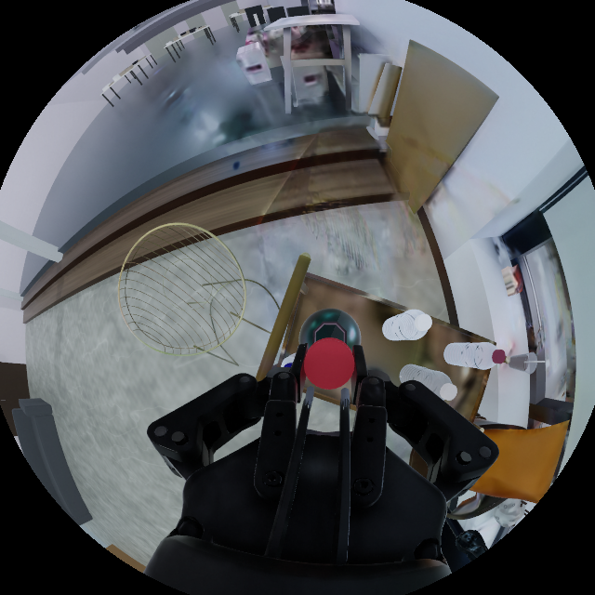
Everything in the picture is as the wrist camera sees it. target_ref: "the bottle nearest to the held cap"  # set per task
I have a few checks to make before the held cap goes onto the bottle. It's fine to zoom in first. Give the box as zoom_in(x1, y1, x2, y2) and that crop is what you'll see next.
zoom_in(260, 300, 370, 410)
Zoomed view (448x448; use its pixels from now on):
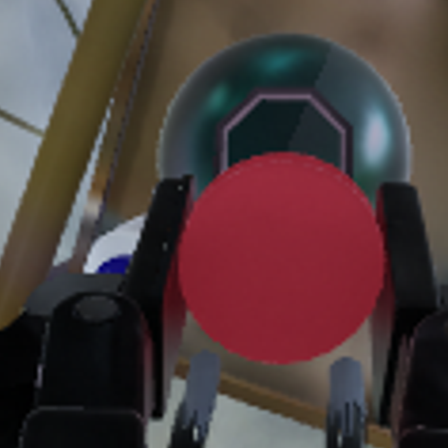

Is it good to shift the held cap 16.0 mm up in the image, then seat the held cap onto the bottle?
Yes. It's already straight, so go ahead.
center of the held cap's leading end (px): (281, 251)
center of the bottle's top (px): (284, 155)
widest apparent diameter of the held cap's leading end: 200 px
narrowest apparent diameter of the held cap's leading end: 194 px
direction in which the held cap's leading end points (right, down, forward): [0.15, 0.20, 0.97]

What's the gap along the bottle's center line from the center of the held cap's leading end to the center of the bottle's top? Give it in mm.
Unclear from nearly end-on: probably 4 to 21 mm. A side view would settle it.
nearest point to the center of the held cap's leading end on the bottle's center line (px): (283, 155)
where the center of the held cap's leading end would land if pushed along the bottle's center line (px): (282, 247)
